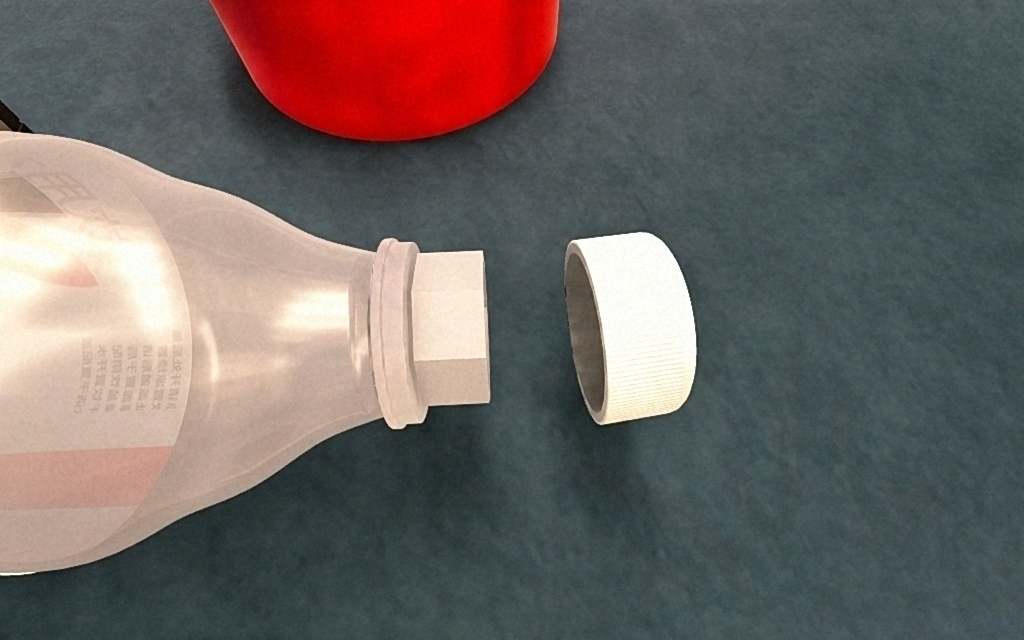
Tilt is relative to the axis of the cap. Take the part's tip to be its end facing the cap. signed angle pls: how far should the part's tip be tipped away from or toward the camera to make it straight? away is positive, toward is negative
+2°
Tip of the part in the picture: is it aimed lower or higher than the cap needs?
lower
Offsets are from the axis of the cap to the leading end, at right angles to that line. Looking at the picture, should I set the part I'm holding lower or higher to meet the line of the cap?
lower
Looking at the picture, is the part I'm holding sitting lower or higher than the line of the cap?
higher
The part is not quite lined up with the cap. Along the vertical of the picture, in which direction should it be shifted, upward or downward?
Downward
